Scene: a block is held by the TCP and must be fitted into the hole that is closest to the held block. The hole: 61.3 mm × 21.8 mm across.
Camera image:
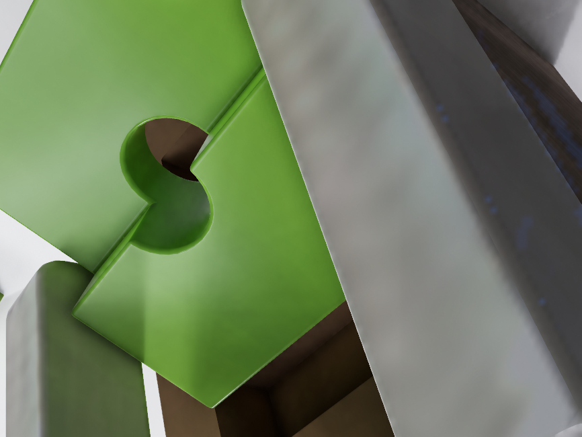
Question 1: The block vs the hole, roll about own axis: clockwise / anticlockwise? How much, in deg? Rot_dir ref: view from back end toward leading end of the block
Clockwise, 6°
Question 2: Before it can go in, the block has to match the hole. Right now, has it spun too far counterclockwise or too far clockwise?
clockwise
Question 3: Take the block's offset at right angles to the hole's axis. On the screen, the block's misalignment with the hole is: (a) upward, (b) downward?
(a) upward
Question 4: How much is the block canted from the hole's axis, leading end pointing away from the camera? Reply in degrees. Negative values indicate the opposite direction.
-24
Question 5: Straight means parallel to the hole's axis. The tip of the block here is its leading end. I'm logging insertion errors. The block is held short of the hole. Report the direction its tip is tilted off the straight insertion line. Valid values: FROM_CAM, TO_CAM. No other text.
TO_CAM
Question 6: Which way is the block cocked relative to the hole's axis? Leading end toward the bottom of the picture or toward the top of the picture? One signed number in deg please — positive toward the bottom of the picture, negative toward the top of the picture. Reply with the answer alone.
17
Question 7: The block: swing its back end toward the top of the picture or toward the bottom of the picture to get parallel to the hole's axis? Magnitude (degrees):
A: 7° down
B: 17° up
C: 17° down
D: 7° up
C
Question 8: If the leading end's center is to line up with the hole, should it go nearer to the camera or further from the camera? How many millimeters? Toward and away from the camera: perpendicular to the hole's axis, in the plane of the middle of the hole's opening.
Further, 7 mm
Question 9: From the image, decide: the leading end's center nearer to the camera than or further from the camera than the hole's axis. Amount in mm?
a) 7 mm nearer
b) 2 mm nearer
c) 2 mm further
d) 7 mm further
a
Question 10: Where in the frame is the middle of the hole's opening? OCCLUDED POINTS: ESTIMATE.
[325, 338]
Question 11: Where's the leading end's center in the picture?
[328, 279]
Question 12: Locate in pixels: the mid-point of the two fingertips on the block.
[170, 156]
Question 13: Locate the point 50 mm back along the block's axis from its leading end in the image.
[66, 89]
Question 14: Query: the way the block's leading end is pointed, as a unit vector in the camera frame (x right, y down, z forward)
[0.80, 0.59, 0.14]
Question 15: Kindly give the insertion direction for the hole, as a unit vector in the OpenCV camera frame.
[0.76, 0.33, 0.56]
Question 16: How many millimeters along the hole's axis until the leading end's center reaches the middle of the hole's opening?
10 mm
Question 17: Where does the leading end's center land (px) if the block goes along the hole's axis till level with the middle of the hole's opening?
[368, 294]
